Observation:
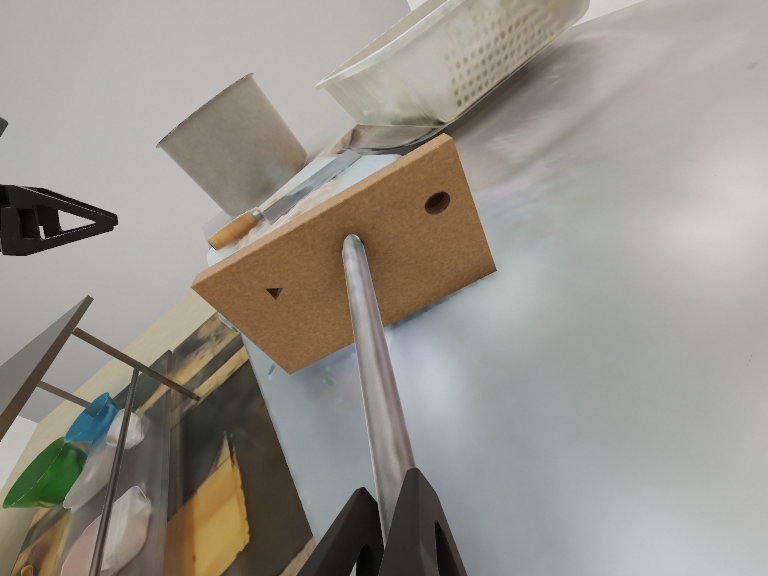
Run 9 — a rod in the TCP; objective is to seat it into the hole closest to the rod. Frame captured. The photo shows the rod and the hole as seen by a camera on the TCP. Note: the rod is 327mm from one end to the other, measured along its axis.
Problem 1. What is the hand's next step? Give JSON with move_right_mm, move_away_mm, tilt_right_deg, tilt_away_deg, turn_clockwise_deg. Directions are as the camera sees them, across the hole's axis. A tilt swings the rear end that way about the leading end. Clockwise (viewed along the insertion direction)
{"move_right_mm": 0.1, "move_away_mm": 10.4, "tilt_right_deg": 1, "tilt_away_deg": -10, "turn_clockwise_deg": 0}
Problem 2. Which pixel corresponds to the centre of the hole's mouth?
[353, 249]
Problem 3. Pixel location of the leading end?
[350, 237]
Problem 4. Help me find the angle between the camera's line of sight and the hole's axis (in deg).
28.0 degrees
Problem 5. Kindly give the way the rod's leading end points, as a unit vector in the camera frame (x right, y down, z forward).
[-0.19, -0.69, 0.69]
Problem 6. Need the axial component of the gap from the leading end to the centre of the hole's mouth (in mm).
2.1 mm
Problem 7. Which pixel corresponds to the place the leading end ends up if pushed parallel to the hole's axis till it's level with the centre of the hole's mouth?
[350, 235]
